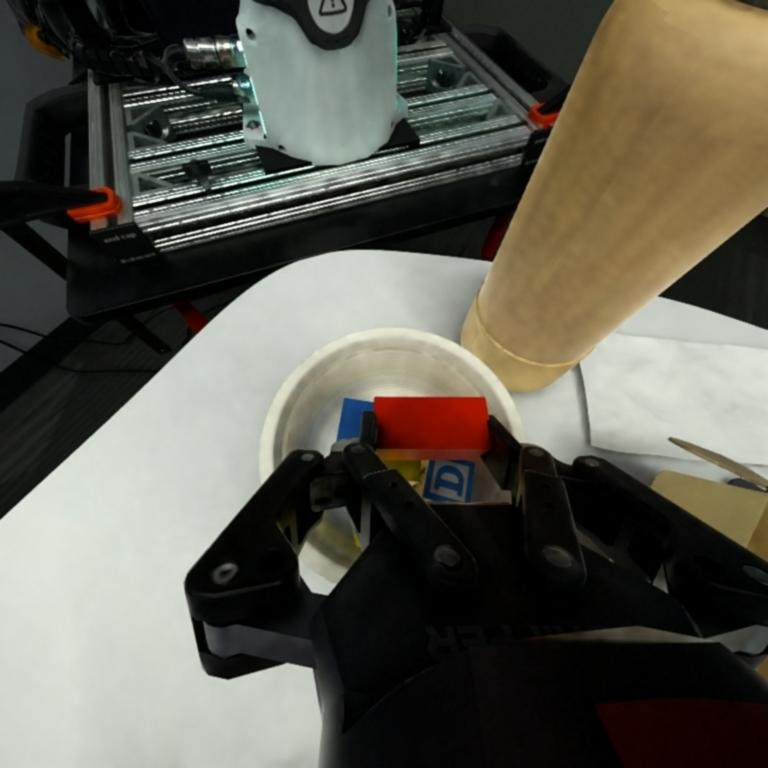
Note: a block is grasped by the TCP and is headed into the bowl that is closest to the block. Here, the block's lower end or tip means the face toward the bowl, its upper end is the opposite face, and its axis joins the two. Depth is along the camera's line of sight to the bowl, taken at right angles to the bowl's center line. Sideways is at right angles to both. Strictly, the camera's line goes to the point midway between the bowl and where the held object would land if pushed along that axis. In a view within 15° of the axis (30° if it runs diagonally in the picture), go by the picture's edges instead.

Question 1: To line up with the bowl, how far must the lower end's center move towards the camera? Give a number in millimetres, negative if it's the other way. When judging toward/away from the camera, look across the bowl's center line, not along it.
+7.4
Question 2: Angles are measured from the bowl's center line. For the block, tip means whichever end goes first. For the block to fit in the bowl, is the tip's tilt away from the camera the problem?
No
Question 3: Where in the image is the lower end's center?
(424, 436)
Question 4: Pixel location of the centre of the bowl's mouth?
(394, 438)
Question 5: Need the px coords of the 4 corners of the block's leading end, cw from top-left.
(373, 413), (471, 414), (477, 460), (373, 460)
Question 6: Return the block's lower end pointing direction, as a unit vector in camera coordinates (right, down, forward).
[-0.04, 0.44, 0.90]
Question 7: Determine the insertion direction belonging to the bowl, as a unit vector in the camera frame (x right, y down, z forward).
[-0.02, 0.41, 0.91]
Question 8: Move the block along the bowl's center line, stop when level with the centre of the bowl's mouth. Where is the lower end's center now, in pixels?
(423, 436)
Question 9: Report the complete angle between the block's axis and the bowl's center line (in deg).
2°
